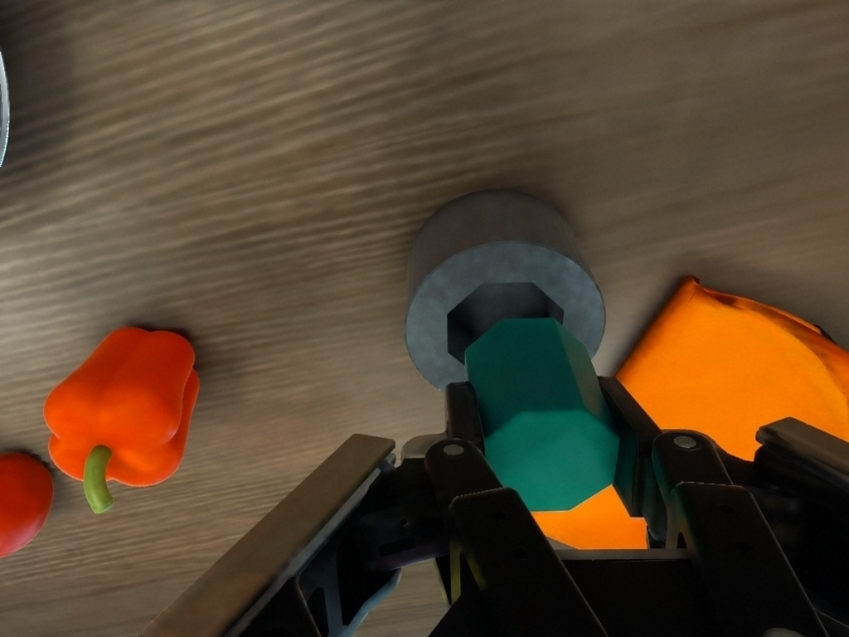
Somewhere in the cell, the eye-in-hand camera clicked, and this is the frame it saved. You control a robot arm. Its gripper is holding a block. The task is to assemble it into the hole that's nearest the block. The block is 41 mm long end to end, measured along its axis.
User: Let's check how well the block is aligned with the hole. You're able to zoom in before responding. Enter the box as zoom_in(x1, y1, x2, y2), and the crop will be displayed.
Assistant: zoom_in(350, 210, 670, 530)
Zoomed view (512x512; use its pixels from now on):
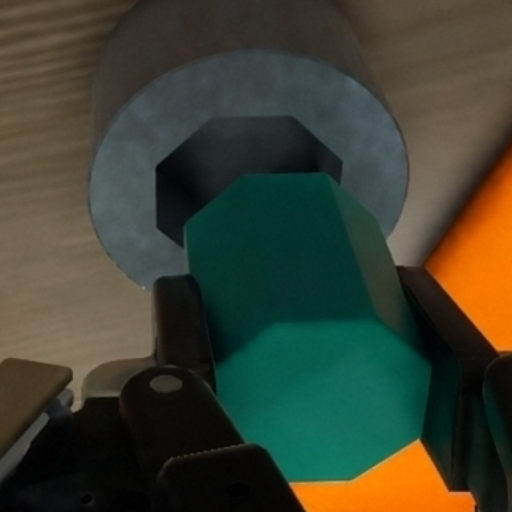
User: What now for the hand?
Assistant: Move the block 3.6 mm to the left and 4.6 mm nearer to the camera. Then slide it straight in.
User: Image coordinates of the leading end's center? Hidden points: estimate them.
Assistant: (277, 251)
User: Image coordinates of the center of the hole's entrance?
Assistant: (247, 195)
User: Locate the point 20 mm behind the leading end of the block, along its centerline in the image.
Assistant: (294, 320)
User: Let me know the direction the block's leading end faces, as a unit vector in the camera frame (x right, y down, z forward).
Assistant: [-0.01, -0.54, 0.84]
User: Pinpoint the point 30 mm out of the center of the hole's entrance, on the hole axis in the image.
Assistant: (266, 292)
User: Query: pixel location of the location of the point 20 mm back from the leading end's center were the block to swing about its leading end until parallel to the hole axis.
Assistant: (293, 322)
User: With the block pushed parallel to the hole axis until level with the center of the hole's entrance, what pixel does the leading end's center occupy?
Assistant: (268, 209)
